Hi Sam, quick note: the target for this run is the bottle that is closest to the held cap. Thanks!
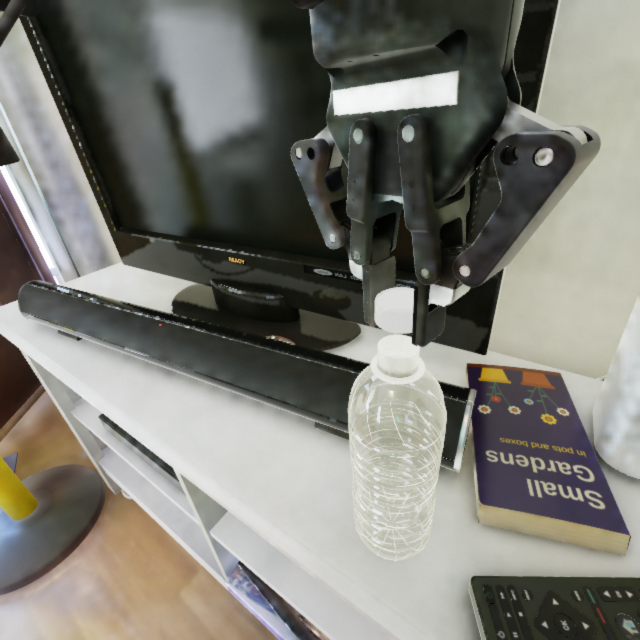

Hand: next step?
Move the held cap 1 mm left and 2 mm towards the camera. Then guide it straight on.
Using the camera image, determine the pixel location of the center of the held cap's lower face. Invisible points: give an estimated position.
(400, 319)
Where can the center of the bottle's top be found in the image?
(398, 345)
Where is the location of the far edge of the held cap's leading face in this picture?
(401, 306)
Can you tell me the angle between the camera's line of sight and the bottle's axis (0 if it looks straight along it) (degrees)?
55
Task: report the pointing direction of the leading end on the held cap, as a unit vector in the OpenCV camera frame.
[0.09, 0.85, 0.52]
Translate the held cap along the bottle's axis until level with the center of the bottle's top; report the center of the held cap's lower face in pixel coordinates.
(399, 343)
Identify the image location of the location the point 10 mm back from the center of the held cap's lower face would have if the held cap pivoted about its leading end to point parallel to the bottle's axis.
(401, 303)
